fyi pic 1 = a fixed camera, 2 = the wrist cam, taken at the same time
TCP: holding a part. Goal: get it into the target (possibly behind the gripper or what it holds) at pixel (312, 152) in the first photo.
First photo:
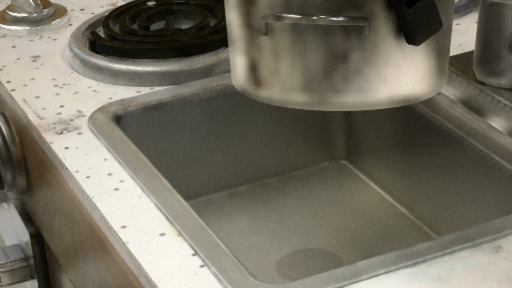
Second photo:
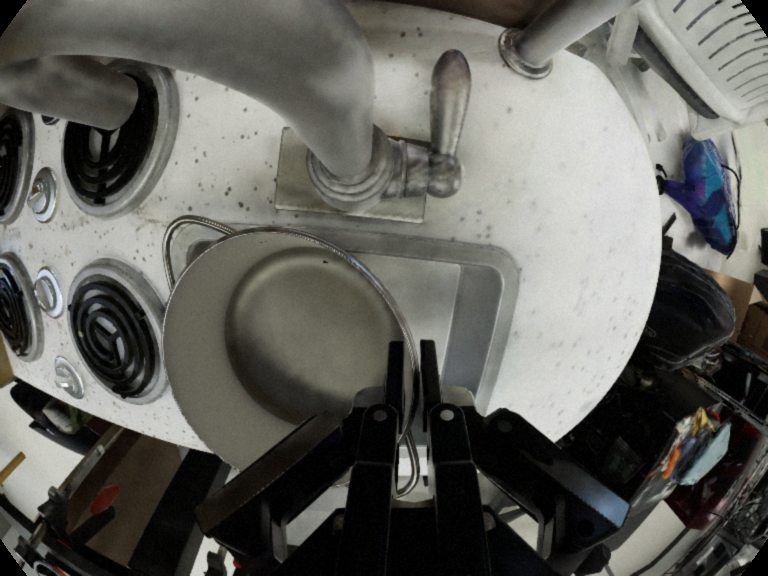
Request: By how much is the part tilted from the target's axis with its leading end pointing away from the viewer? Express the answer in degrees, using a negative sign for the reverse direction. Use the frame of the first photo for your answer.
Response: -12
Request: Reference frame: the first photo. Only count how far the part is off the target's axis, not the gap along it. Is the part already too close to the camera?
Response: No
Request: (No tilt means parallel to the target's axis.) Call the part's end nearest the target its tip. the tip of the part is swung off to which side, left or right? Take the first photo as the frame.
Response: left
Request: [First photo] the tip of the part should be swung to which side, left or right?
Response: right
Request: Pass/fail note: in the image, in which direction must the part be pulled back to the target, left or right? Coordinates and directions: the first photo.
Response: Left
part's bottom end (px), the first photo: [338, 92]
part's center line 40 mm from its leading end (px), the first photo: [338, 20]
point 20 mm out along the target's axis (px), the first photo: [310, 119]
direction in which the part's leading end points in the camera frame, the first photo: [0.01, 0.97, 0.24]
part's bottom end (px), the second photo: [310, 341]
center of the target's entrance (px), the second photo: [335, 361]
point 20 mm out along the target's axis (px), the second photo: [332, 376]
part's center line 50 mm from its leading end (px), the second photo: [278, 369]
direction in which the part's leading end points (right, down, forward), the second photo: [0.08, -0.10, 0.99]
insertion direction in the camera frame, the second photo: [-0.07, -0.26, 0.96]
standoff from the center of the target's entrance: 0.0236 m
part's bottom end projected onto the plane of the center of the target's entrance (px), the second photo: [315, 327]
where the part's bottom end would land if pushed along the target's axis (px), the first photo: [340, 131]
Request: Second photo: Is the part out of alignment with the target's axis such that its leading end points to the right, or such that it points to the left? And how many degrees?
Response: right, 11°
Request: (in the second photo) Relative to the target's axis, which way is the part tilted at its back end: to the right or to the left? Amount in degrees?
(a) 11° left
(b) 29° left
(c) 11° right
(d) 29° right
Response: a
